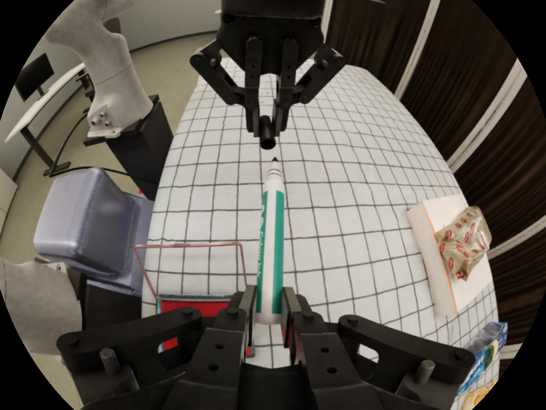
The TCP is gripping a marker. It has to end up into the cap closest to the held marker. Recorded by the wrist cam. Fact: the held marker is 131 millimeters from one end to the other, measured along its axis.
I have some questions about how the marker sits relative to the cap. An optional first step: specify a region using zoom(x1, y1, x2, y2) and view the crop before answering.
zoom(220, 100, 320, 200)
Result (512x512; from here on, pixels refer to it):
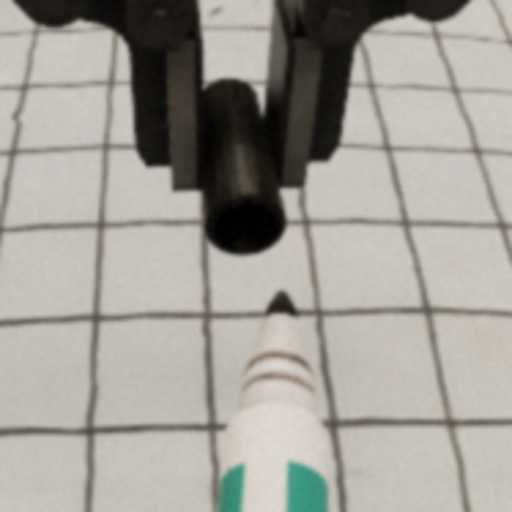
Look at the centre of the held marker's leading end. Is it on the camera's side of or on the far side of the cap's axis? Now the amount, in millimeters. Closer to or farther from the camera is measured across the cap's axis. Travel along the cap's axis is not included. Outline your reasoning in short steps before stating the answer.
Leading end at (282, 292), cap at (246, 227)
Gap along the axis ≈ 25.9 mm
Pushed straight in, it lands at (266, 196)
Its miss has a component of 27.5 px towards the camera
Scale that way ≈ 3.84 px/mm
Offset = 27.5 / 3.84 = 7.2 mm
Final answer: 7.2 mm to the camera's side
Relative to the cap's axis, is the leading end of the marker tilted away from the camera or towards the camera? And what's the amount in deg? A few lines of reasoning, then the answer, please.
Leading end at (282, 292)
30 mm back along its center line: (276, 431)
If it were straight, that would be at (305, 431)
The difference has a component of 2.7 px towards the camera
At about 3.78 px/mm, that's 2.7 / 3.78 = 0.7 mm
Its tail end leans asin(0.7 / 30) = 1° that way, so its leading end points away from the camera
Final answer: 1° away
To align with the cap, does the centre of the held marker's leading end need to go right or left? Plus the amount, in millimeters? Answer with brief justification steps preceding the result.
Leading end at (282, 292), cap at (246, 227)
Gap along the axis ≈ 25.9 mm
Pushed straight in, it lands at (266, 196)
Its miss has a component of 24.5 px right
Scale that way ≈ 5.25 px/mm
Offset = 24.5 / 5.25 = 4.7 mm
Final answer: 4.7 mm left
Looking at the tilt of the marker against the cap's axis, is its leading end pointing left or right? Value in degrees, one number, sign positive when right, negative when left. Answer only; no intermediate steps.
8
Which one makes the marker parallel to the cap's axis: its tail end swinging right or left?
right
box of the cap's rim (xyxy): [213, 202, 278, 251]
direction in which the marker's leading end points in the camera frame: [0.04, -0.86, 0.51]
